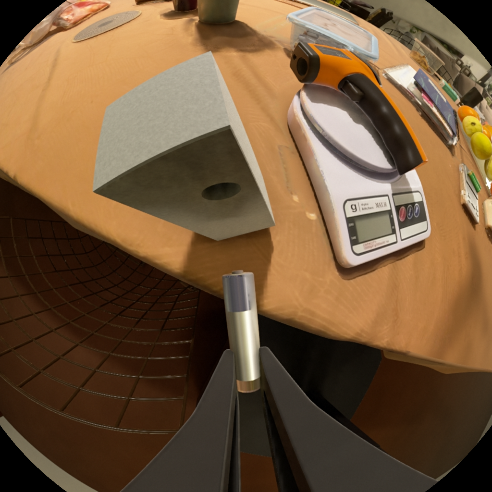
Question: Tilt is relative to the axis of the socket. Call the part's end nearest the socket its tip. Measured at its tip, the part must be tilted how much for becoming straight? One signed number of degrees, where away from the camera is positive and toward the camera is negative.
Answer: +6°

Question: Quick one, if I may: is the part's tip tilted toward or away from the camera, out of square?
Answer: Toward

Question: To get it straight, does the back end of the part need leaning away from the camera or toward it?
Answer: Toward the camera

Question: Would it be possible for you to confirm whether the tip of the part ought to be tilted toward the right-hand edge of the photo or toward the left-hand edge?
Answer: It ought to be tilted toward the left-hand edge.

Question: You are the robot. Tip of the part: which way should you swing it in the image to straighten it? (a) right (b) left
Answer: b

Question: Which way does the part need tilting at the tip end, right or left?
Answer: Left
